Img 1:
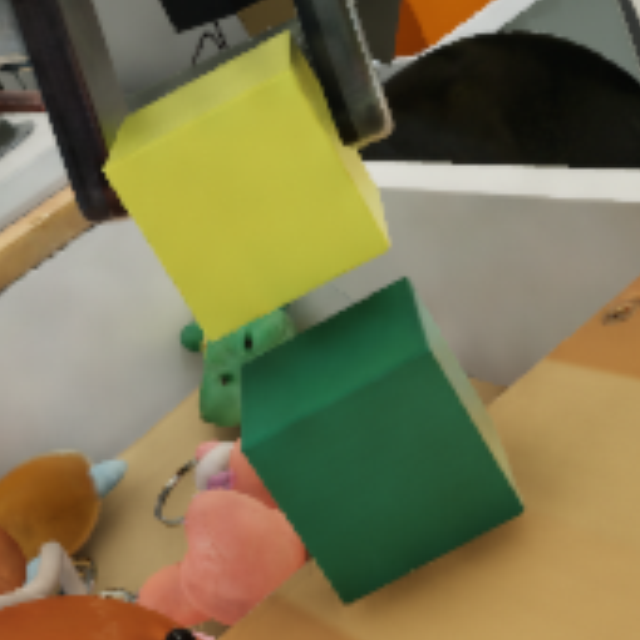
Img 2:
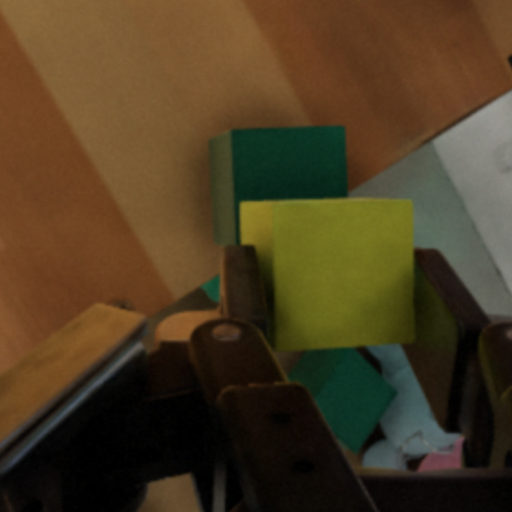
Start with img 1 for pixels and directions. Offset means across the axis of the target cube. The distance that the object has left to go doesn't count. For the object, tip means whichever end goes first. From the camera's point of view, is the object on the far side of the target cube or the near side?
The far side
